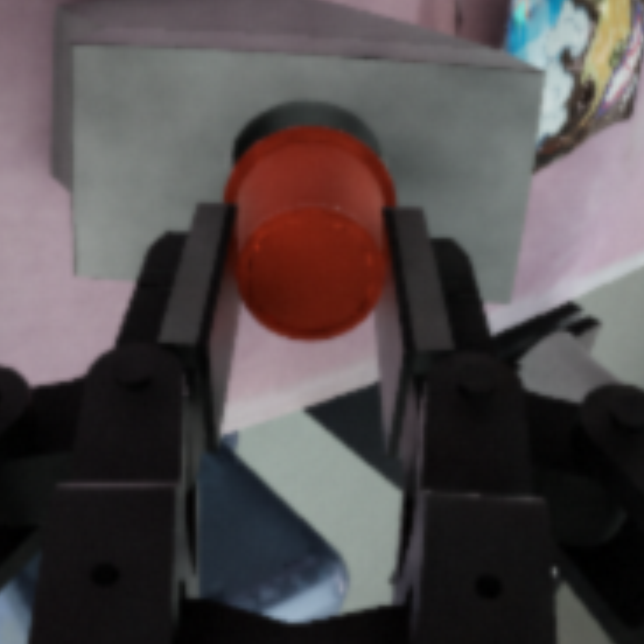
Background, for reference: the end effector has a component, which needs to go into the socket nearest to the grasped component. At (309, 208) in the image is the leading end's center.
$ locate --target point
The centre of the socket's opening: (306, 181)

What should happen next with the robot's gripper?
It's lined up and straight, so guide it straight in.
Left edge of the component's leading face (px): (223, 209)
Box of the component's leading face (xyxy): [223, 124, 395, 286]
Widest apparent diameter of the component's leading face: 172 px
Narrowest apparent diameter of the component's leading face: 161 px
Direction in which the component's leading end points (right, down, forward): [0.07, -0.31, 0.95]
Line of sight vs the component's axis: 20.4 deg
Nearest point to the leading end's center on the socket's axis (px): (306, 207)
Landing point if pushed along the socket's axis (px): (309, 182)
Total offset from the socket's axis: 0.6 mm
